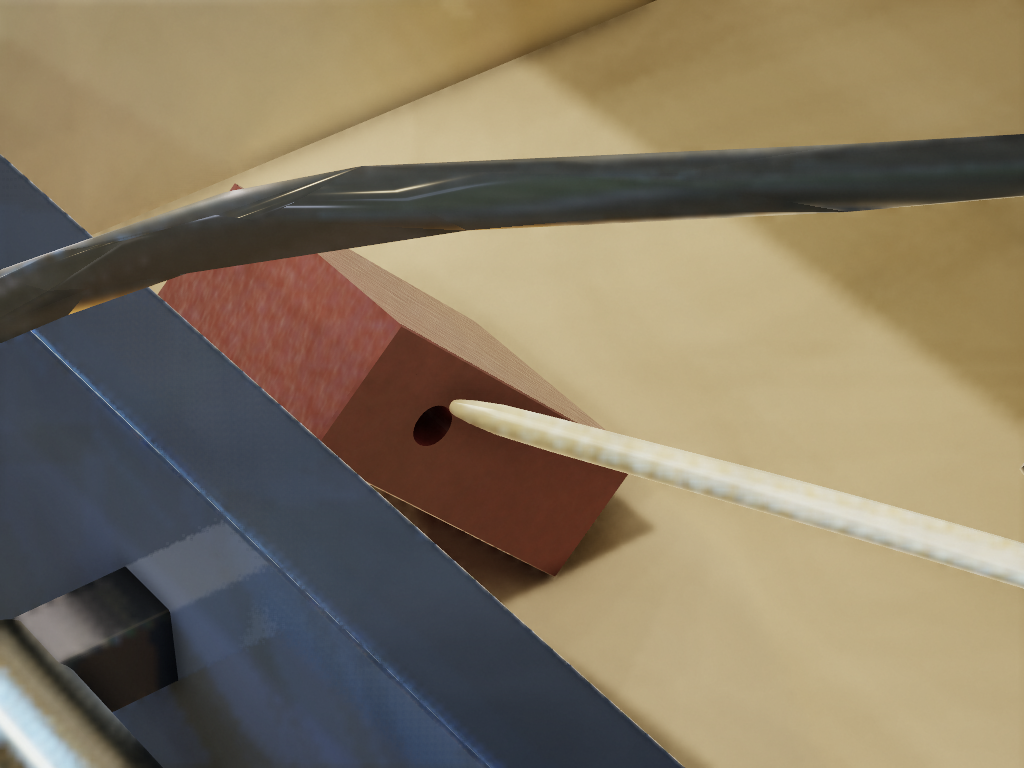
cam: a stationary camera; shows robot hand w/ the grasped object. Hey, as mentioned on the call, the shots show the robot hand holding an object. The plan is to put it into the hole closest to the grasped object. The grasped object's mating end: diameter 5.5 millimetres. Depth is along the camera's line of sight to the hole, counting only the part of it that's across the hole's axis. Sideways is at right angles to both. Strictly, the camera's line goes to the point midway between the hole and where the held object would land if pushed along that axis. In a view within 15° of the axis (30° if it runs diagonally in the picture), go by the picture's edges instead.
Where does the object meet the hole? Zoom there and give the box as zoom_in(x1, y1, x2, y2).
zoom_in(290, 300, 570, 580)
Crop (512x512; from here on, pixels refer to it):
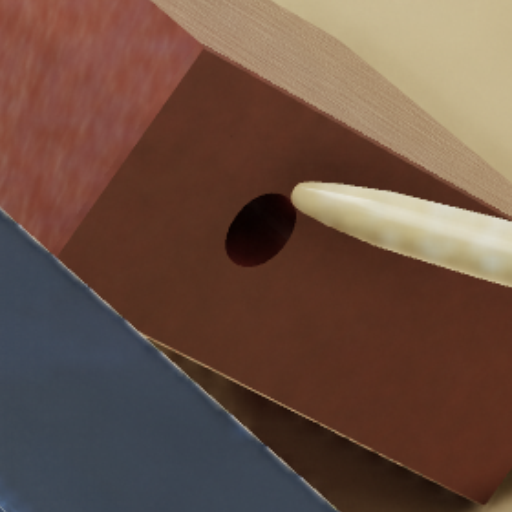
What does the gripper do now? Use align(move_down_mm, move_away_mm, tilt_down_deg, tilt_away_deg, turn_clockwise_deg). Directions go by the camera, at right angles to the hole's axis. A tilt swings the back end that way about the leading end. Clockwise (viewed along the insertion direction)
align(4.8, 7.0, 13, 19, 0)
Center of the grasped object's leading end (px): [299, 195]
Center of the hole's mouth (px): [260, 230]
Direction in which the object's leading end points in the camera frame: [-0.52, -0.14, 0.84]
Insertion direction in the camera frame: [-0.57, -0.48, 0.66]
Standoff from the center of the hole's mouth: 7.1 mm
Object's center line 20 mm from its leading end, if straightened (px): [424, 303]
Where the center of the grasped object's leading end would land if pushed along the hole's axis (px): [256, 158]
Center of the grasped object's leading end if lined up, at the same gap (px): [303, 267]
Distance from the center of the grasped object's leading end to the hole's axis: 8.5 mm
